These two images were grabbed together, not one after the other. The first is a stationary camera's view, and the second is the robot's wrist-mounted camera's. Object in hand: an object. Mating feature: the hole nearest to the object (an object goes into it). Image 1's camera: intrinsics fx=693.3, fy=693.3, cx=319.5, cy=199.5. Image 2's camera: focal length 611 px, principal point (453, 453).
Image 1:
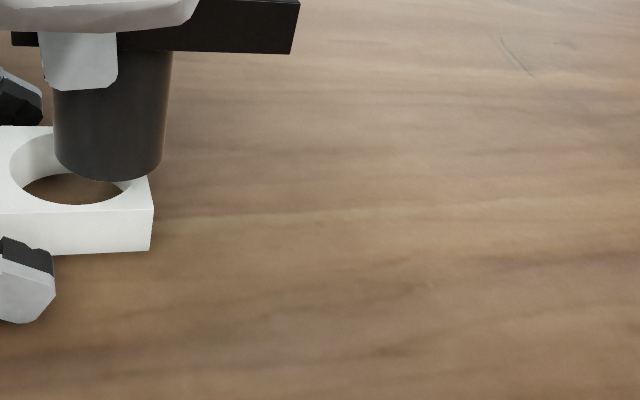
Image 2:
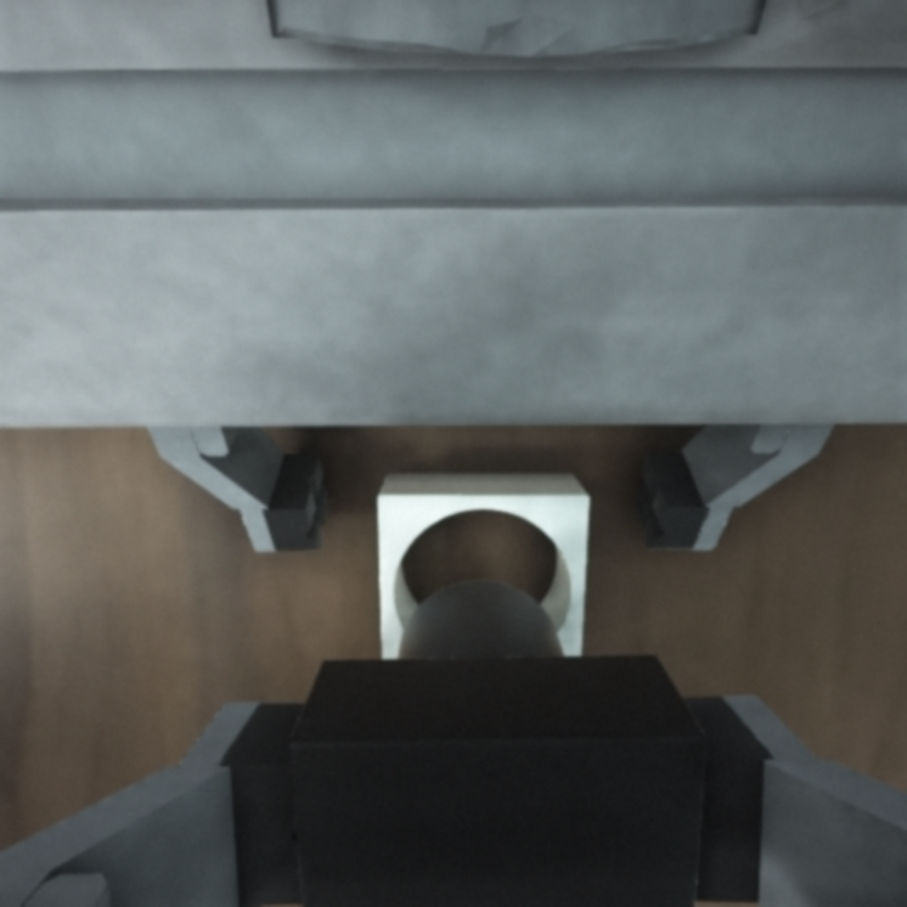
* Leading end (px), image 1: (109, 149)
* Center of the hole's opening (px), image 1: (74, 165)
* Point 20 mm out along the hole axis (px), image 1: (76, 117)
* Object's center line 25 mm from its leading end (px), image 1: (112, 86)
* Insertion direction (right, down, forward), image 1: [-0.24, 0.76, 0.60]
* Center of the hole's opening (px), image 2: (482, 593)
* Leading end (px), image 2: (479, 654)
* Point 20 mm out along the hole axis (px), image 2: (487, 637)
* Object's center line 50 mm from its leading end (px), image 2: (491, 836)
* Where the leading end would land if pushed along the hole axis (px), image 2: (478, 637)
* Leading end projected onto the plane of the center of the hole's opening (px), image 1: (108, 167)
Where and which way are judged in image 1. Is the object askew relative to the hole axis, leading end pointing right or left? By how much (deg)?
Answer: Right, 1°
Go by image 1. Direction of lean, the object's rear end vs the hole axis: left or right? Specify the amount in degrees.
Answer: Left, 1°
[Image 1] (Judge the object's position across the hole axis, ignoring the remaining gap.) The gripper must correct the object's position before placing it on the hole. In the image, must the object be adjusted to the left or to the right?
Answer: To the left
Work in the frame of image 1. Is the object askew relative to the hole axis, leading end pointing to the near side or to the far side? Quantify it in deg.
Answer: Far side, 1°
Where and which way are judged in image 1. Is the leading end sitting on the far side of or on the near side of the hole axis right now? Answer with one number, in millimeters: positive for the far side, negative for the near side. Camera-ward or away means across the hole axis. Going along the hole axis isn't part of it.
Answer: 0.3
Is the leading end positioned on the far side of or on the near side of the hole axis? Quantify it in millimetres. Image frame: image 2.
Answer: Far side, 11.0 mm
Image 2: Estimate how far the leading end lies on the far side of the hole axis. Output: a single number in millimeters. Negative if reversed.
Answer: 11.0
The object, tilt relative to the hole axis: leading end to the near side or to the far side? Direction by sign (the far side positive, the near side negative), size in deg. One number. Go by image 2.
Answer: 1
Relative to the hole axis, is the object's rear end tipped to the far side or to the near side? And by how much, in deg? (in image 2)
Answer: Near side, 1°
